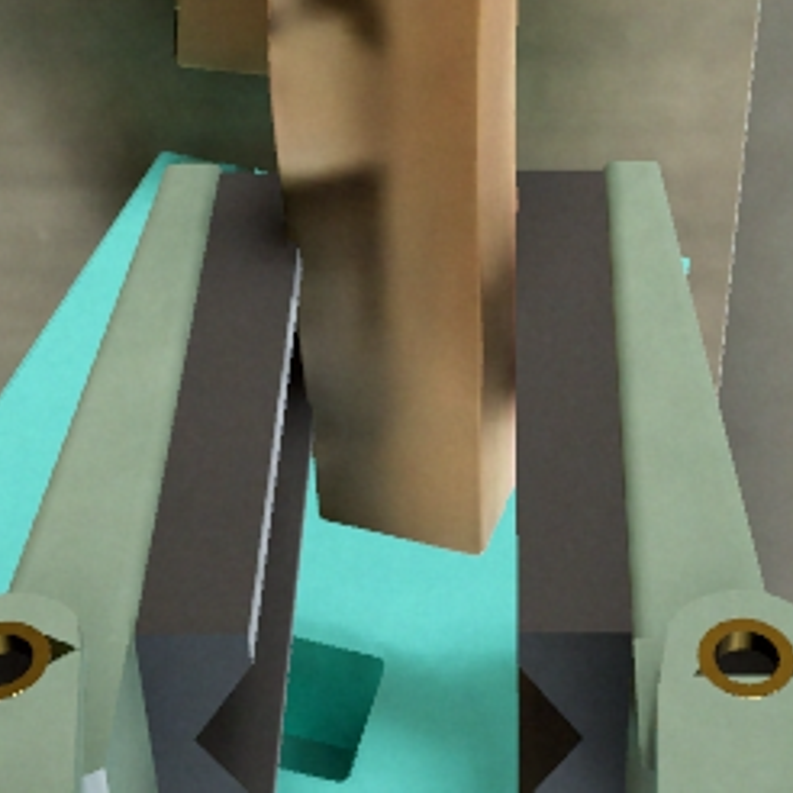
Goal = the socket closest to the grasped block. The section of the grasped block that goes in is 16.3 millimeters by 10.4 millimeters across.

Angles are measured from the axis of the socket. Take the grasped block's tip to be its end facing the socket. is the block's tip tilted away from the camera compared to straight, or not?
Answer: yes
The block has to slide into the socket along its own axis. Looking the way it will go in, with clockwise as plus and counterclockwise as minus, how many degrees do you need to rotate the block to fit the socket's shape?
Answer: -8°
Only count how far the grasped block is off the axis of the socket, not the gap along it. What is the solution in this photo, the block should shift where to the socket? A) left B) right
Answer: A
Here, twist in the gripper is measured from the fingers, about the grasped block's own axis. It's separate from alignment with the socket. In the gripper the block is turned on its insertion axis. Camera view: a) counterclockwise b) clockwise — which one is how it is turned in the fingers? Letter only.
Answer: b
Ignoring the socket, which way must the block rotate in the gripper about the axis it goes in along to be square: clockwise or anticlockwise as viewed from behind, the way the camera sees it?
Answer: anticlockwise
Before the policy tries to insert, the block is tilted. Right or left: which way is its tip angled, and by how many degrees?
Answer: Right, 6 degrees
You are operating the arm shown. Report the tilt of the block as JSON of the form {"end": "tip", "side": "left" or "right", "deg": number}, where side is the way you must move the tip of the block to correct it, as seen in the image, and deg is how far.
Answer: {"end": "tip", "side": "left", "deg": 6}
